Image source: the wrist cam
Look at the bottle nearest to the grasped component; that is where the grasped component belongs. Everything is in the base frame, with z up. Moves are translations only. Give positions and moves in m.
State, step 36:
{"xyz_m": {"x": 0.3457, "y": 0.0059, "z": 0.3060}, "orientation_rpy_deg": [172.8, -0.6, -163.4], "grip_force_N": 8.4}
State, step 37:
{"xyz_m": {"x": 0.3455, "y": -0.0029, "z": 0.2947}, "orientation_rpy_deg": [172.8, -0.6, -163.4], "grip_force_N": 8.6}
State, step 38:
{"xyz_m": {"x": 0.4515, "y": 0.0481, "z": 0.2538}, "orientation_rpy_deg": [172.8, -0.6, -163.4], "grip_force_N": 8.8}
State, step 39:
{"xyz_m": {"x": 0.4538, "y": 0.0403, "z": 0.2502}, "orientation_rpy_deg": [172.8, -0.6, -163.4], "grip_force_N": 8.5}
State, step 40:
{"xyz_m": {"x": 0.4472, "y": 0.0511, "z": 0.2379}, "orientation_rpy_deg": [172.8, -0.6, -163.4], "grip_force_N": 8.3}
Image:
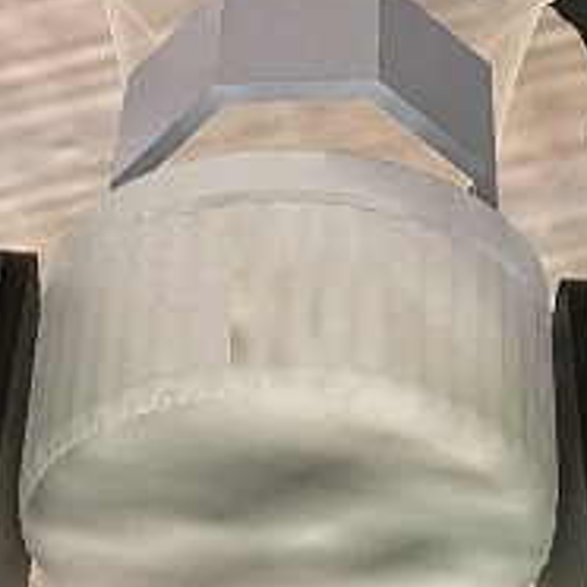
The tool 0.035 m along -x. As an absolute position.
{"x": 0.4122, "y": 0.0511, "z": 0.2379}

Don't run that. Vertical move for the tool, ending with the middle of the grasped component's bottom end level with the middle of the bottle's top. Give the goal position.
{"x": 0.4472, "y": 0.0511, "z": 0.2318}
